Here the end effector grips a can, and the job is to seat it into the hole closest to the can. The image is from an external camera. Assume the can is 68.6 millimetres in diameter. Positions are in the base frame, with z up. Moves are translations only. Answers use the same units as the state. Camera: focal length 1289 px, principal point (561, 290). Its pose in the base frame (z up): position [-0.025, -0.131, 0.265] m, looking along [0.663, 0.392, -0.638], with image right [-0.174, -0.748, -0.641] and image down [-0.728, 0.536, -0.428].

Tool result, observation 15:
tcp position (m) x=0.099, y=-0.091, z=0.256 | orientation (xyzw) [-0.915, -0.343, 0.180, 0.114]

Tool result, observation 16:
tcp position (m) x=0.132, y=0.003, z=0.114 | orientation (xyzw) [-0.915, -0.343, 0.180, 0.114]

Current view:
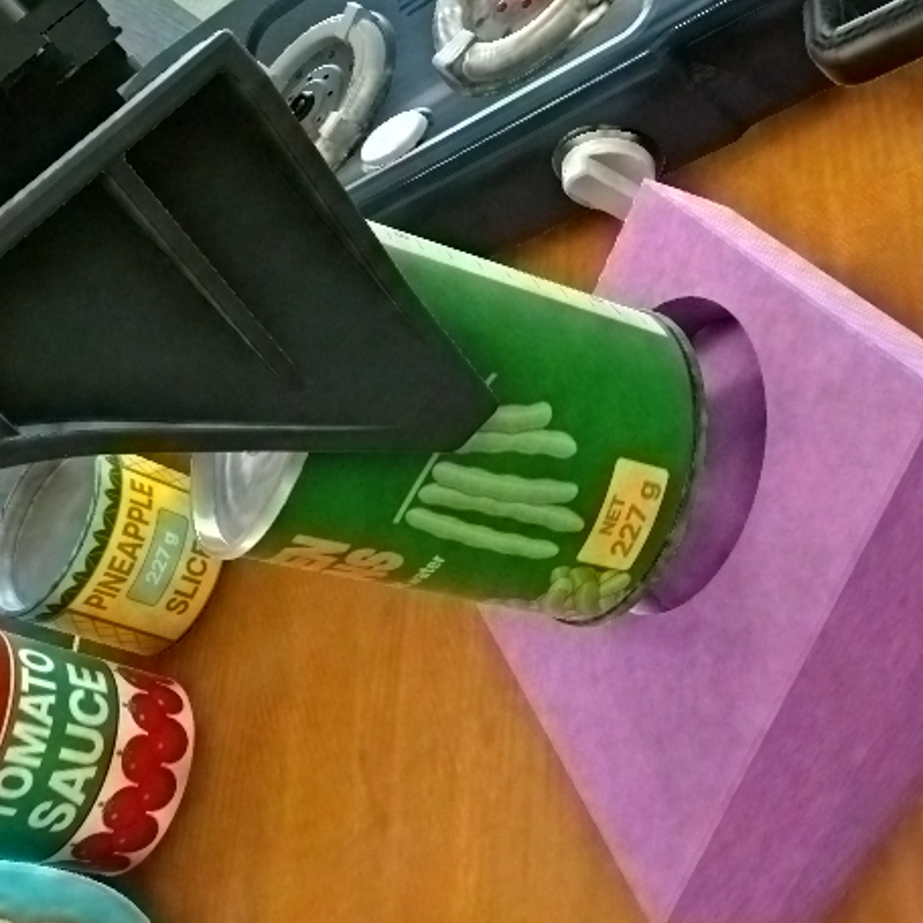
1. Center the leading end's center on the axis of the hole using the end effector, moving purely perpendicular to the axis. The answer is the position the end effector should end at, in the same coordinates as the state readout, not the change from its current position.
x=0.137, y=0.001, z=0.115
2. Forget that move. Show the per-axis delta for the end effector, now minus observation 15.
x=0.033, y=0.094, z=-0.142
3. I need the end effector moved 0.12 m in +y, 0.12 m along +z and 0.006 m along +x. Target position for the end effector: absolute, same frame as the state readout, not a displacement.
x=0.138, y=0.123, z=0.234
